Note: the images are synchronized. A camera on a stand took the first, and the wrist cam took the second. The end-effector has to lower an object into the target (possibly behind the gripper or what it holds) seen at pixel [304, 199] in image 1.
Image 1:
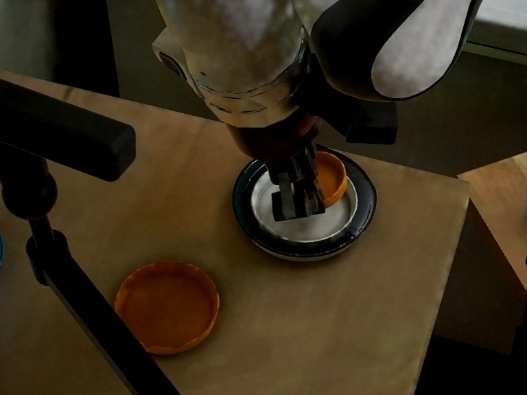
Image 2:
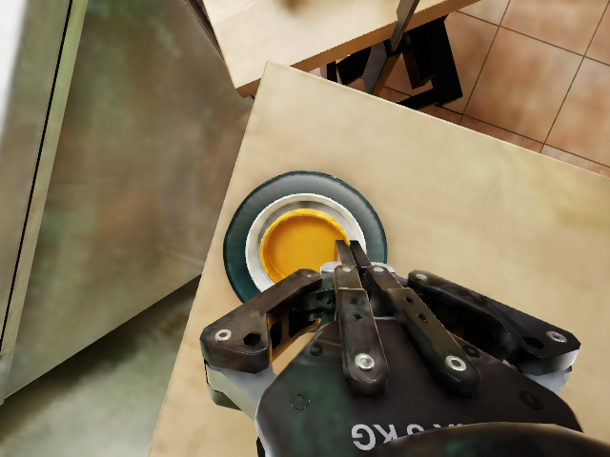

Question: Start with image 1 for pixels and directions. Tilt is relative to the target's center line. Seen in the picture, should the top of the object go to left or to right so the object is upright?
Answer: right

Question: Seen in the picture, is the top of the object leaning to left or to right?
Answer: left

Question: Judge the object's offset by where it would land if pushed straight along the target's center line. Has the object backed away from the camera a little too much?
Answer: No

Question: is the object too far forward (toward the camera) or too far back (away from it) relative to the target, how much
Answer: too far forward, 2.0 mm

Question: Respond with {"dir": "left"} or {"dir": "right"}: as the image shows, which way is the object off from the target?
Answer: {"dir": "right"}

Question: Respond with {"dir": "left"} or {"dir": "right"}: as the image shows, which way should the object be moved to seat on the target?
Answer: {"dir": "left"}
